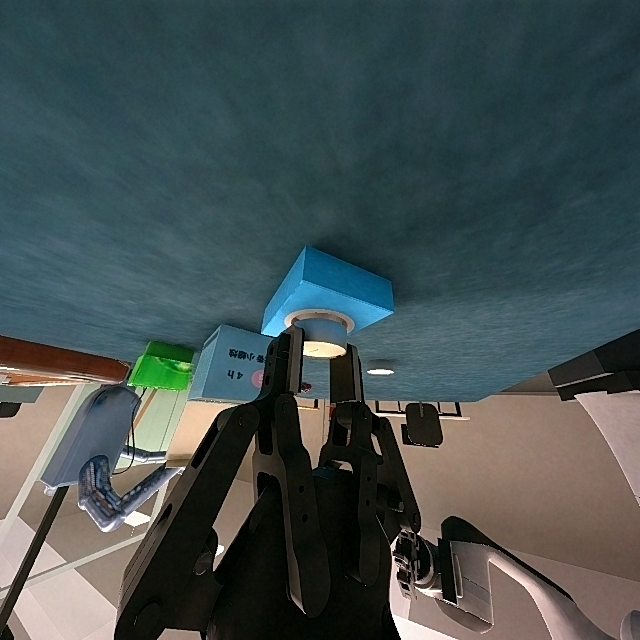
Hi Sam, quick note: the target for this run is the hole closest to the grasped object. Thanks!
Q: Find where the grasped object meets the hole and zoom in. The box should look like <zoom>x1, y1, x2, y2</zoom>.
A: <zoom>250, 270, 360, 380</zoom>
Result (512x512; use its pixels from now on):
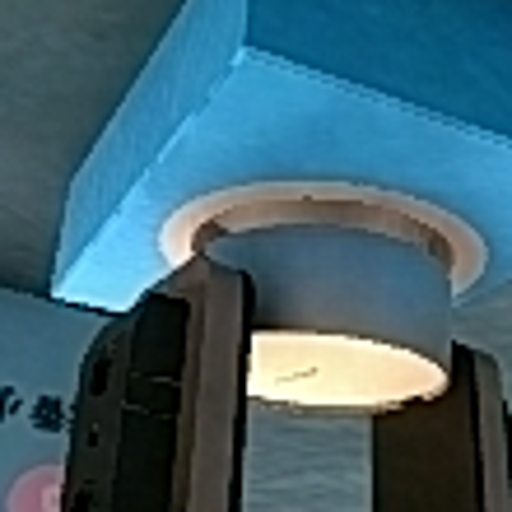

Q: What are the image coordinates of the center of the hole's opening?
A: [322, 258]

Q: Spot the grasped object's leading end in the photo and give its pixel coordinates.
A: [321, 278]

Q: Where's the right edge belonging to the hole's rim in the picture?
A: [453, 266]

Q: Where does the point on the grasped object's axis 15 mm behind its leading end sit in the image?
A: [314, 377]

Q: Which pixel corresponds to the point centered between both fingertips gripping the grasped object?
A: [319, 365]

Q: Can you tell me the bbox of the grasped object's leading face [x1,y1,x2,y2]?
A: [192, 222, 451, 323]

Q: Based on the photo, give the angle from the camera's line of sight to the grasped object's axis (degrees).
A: 68°

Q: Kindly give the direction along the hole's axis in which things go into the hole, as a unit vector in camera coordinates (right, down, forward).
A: [0.06, -0.90, 0.42]

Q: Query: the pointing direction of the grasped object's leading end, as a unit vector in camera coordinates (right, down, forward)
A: [0.06, -0.90, 0.42]

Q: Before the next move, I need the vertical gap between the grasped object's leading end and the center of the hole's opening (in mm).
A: 4.1 mm

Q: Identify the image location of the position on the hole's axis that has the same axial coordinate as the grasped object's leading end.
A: [321, 283]

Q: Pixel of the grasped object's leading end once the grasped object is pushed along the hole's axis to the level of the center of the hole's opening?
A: [322, 253]

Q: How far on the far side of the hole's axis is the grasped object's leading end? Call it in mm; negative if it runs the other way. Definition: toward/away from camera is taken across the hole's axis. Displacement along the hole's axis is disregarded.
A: -1.9

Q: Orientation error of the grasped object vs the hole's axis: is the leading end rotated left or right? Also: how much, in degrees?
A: 0°
